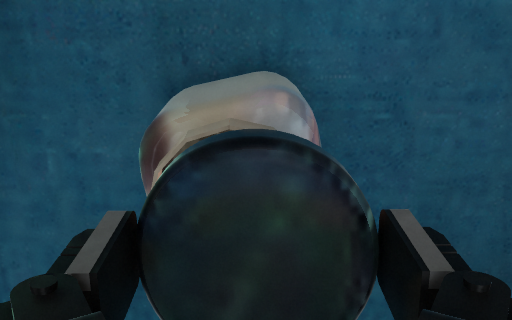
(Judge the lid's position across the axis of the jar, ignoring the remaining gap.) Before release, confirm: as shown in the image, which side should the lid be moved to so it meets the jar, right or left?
Left
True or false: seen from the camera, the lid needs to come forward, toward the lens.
False
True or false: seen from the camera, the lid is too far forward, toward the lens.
True
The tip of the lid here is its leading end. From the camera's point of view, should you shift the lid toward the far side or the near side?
The far side
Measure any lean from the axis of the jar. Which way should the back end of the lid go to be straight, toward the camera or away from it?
Away from the camera, by 1.7°.
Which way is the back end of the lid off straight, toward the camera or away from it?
Toward the camera, by 1.7°.
